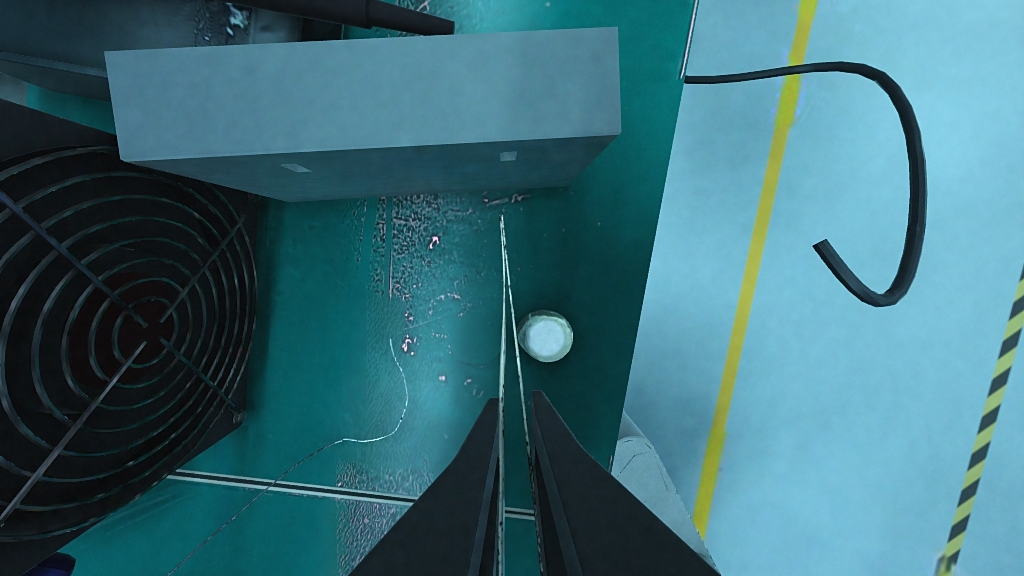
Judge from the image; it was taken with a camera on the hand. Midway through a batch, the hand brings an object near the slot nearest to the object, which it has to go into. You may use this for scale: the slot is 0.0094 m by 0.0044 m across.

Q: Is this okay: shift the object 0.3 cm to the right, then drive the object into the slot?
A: No. Swing the object's rear end 15.0 degrees further from the camera, pivoting on its leading end. Roll it 2.1 degrees clockwise, as seen from its rear end. Then make that move, and push it straight in.
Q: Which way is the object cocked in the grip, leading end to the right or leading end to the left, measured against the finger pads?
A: Left
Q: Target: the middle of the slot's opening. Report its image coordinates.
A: [508, 156]
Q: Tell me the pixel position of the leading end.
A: [501, 217]
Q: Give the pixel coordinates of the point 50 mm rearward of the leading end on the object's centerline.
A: [510, 375]
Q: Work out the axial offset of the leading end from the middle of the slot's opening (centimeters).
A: 1.9 cm
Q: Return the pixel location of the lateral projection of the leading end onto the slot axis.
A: [511, 216]
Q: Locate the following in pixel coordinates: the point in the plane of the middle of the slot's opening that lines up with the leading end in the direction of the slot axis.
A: [497, 156]
